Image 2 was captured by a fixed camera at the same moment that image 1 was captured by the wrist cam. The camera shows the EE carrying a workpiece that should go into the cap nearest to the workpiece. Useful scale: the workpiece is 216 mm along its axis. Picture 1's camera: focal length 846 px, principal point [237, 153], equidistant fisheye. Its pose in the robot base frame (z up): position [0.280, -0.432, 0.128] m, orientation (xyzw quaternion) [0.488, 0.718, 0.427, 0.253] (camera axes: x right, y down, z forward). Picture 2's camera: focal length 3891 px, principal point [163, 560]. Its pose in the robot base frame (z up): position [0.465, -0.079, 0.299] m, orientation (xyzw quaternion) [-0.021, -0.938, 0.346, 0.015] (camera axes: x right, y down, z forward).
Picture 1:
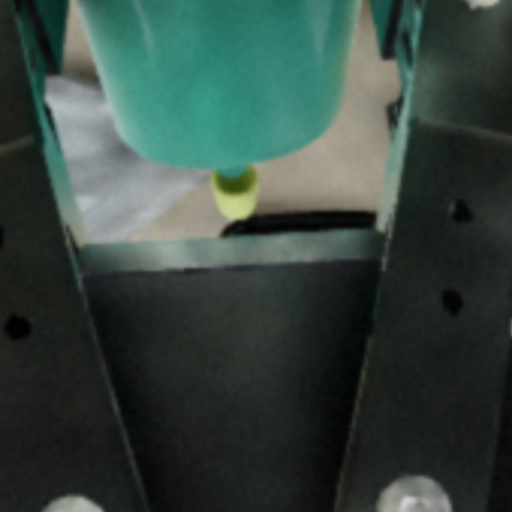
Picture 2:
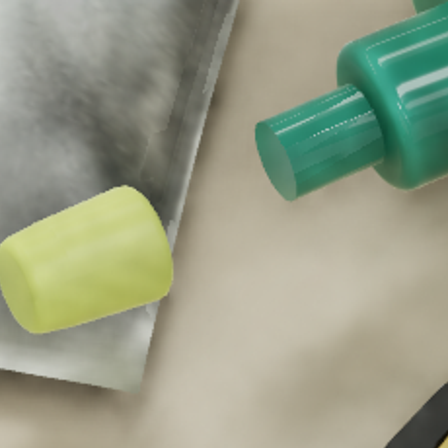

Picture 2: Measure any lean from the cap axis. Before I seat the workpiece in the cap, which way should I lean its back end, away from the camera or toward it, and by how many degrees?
Away from the camera, by 5 degrees.
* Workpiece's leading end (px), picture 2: [275, 161]
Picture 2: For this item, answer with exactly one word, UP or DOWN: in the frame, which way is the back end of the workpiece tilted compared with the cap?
UP
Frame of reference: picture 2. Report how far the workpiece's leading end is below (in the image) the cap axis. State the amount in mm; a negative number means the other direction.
-3
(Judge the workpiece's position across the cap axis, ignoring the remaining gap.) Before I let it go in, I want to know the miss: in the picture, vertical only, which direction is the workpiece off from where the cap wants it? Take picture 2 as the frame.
Up
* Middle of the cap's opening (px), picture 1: [234, 177]
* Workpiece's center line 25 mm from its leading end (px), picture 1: [227, 110]
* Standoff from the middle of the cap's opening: 15 mm
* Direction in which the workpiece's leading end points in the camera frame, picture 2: [-0.88, 0.40, -0.24]
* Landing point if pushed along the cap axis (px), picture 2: [147, 208]
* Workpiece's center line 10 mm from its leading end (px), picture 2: [362, 124]
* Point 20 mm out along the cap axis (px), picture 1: [230, 133]
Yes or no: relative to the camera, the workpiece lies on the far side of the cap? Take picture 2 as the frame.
No
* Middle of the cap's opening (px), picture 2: [147, 240]
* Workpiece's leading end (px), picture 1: [230, 161]
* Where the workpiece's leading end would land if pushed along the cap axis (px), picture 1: [234, 191]
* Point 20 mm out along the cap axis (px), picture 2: [320, 177]
